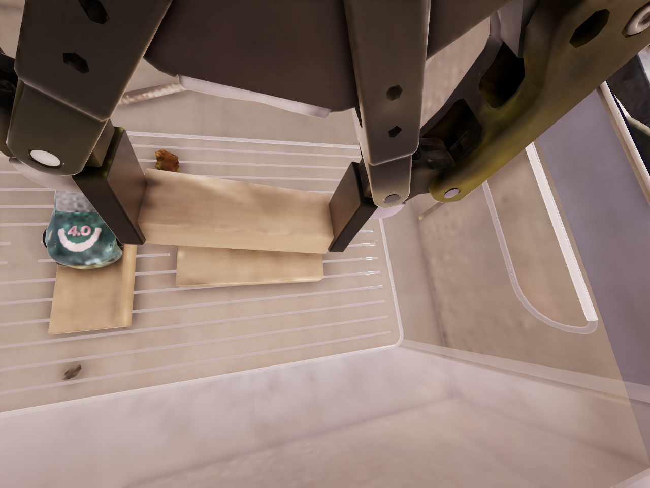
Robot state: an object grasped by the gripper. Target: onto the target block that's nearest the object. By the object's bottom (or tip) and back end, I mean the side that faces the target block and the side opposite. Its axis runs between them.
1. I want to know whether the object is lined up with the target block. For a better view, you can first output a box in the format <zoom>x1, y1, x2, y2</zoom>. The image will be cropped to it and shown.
<zoom>120, 130, 390, 400</zoom>
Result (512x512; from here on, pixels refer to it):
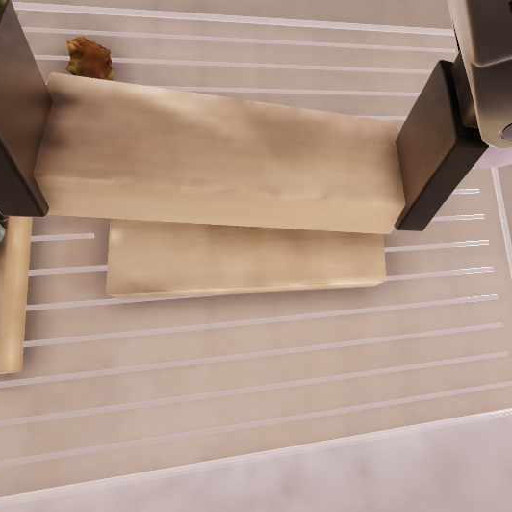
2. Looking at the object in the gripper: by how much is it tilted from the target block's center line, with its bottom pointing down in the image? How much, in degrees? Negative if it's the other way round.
+16
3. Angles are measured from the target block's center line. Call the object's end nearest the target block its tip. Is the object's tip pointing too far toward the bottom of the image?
Yes
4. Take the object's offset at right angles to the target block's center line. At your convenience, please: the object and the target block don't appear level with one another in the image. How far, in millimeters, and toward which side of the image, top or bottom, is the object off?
Toward the top, 10.1 mm
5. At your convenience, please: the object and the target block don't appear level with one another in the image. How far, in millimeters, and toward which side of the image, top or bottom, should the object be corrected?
Toward the bottom, 10.1 mm
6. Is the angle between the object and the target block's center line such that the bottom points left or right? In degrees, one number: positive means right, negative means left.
-5
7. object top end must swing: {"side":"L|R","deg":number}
{"side":"L","deg":5}
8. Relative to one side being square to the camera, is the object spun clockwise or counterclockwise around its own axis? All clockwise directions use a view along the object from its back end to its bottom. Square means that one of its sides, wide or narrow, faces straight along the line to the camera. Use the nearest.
Counterclockwise
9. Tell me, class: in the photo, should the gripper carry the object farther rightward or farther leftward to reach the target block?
It should carry it farther rightward.
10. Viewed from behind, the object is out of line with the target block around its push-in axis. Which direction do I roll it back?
Counterclockwise
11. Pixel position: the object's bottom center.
(236, 180)
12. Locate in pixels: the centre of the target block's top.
(255, 244)
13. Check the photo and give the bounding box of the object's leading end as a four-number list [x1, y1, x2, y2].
[38, 118, 390, 235]
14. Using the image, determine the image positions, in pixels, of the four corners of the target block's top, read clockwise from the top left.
(111, 200), (380, 201), (386, 284), (104, 296)
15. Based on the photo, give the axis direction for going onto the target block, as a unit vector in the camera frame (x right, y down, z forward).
[-0.25, 0.26, 0.93]
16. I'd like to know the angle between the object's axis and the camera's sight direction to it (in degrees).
34 degrees
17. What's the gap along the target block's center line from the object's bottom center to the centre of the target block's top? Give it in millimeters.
Unclear when looking along the axis: roughly 20 to 36 mm. A side view would help.
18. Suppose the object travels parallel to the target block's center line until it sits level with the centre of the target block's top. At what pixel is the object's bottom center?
(240, 208)
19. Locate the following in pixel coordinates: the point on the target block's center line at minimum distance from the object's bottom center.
(254, 222)
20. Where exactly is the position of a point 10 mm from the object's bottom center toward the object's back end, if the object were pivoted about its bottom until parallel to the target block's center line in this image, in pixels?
(234, 165)
